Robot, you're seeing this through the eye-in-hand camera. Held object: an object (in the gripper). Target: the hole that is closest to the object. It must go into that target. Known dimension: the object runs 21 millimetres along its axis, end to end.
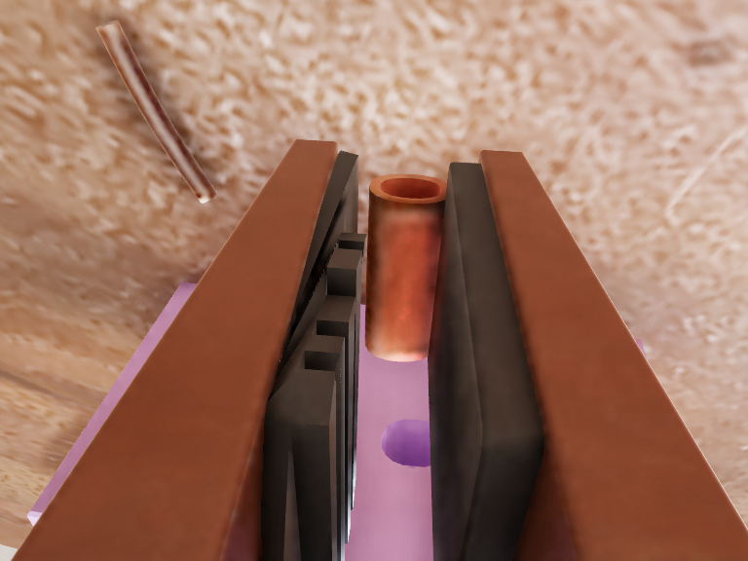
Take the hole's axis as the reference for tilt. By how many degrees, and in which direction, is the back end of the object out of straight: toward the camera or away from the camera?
5°, away from the camera
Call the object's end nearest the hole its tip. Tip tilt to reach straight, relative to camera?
5° away from the camera.
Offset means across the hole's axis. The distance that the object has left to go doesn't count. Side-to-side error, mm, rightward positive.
-3.4 mm
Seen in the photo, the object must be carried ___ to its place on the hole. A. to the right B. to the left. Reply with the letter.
A
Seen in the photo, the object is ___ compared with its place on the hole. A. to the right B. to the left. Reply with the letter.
B
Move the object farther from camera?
Yes
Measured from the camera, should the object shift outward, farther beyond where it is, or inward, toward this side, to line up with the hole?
Outward
